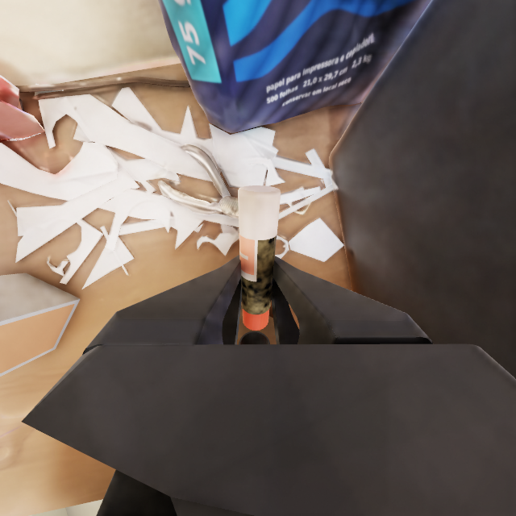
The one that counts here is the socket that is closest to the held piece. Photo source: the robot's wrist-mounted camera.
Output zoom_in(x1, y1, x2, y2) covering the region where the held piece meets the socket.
zoom_in(180, 230, 330, 380)
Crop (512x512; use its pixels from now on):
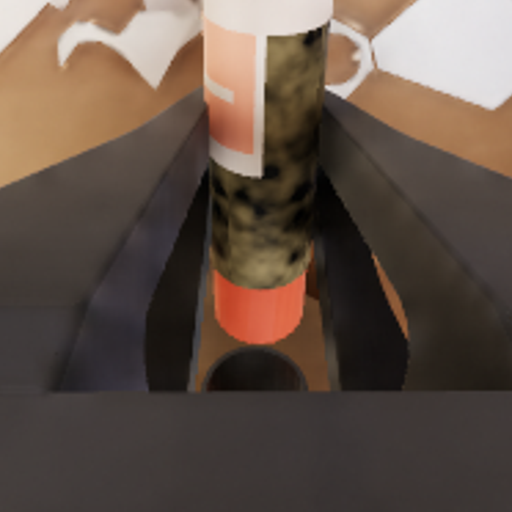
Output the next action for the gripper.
Move the held piece 2 mm nearer to the camera. Then push it straight in.
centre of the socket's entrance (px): (254, 392)
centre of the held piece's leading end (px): (258, 309)
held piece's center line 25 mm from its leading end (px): (261, 209)
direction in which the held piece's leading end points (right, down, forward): [-0.03, 0.86, 0.51]
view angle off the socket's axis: 34 degrees
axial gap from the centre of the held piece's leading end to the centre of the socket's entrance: 23 mm
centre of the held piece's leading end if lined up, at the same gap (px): (256, 319)
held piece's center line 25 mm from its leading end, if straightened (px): (261, 210)
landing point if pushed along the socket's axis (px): (256, 382)
